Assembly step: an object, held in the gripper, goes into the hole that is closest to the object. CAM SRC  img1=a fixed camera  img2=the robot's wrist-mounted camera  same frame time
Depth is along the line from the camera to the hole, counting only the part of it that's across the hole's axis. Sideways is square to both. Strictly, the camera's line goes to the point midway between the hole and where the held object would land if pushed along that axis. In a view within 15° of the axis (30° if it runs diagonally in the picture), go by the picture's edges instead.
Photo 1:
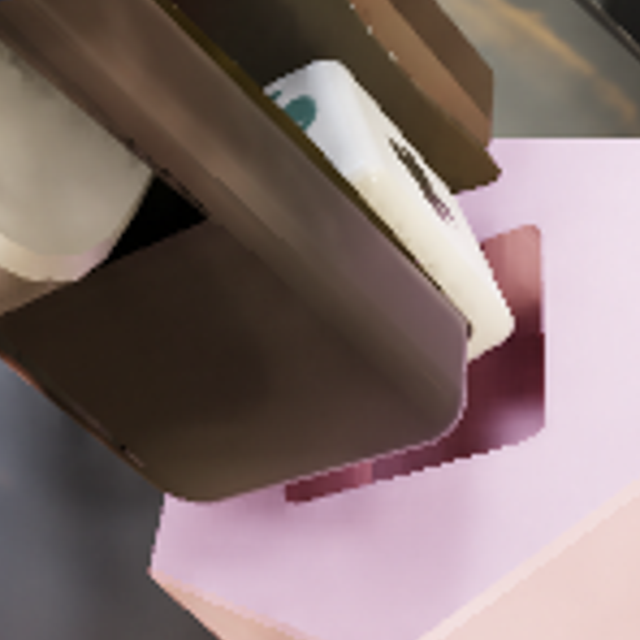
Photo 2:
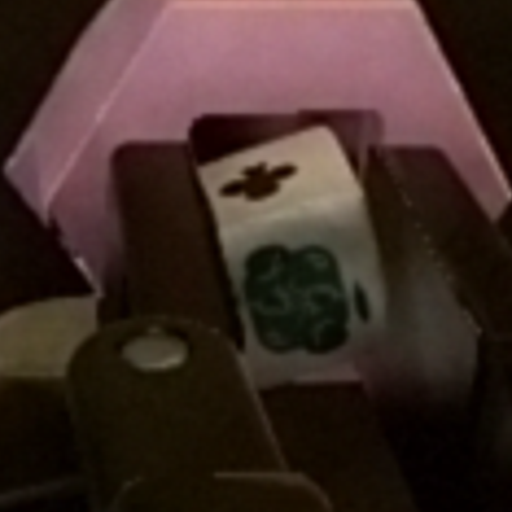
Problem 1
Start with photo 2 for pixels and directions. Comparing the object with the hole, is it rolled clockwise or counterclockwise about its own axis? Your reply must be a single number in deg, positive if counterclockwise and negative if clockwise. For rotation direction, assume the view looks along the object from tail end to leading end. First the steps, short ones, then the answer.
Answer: Across its leading end, its midline runs from (185, 247) to (349, 197)
Matched to the hole, that would run from (182, 223) to (351, 221)
So it's rolled about 18° counterclockwise
Final answer: 18
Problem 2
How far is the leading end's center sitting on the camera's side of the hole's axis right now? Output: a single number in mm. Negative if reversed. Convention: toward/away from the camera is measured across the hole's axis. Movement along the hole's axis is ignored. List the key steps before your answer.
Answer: Photo 2: leading end at (267, 222), hole at (283, 203)
Photo 1: leading end at (383, 328), hole at (412, 362)
Let g be the gap along the axis, d the offset away from photo 2's camera, and s the offset to the right in photo 2
s ≈ -2.0 mm
In photo 2 it looks 1.1 mm out along the axis: 0.43 g + 0.9 d + 0.01 s = 1.1
In photo 1 it looks 2.9 mm out along the axis: 0.78 g + 0.12 d - 0.61 s = 2.9
Solving: g = 2.1 mm, d = 0.2 mm
Final answer: -0.2
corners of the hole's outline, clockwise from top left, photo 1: (307, 305), (547, 215), (544, 435), (275, 510)
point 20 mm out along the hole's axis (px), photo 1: (231, 160)
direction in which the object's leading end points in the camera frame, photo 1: [0.66, 0.62, 0.43]
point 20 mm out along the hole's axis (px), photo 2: (319, 297)
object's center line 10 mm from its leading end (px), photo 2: (283, 270)
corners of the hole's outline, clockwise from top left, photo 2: (190, 111), (385, 109), (370, 290), (182, 293)
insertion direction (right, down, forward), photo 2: [-0.01, -0.34, 0.94]
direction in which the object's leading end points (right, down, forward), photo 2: [-0.01, -0.36, 0.93]
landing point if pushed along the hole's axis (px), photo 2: (264, 213)
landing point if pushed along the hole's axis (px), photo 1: (399, 347)
